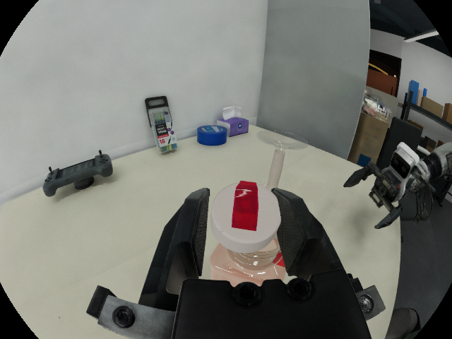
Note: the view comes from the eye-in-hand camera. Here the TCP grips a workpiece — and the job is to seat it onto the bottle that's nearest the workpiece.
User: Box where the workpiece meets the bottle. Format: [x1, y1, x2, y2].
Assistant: [180, 150, 330, 300]
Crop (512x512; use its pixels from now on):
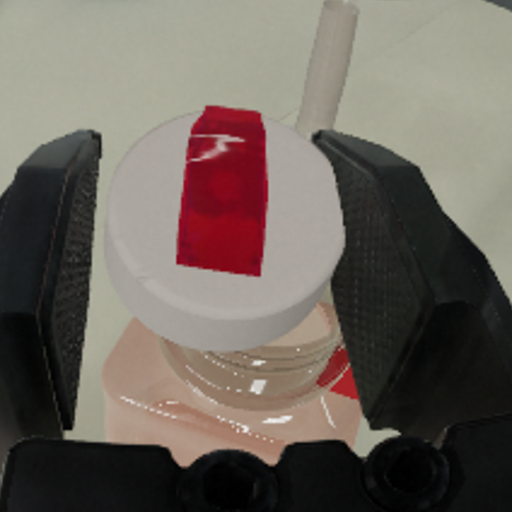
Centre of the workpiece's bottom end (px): [220, 242]
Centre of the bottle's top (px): [272, 273]
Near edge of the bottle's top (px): [256, 350]
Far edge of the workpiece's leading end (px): [245, 151]
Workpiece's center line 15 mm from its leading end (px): [231, 199]
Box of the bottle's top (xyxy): [176, 208, 364, 352]
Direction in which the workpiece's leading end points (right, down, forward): [-0.02, 0.68, 0.73]
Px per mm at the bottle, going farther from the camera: 4.0
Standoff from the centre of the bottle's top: 7.7 mm
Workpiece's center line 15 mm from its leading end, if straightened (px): [232, 177]
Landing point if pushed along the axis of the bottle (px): [215, 270]
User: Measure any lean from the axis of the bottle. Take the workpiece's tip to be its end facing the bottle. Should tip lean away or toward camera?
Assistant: toward
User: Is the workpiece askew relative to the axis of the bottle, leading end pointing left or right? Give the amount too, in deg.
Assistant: Left, 3°
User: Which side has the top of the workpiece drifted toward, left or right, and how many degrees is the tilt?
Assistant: Right, 3°
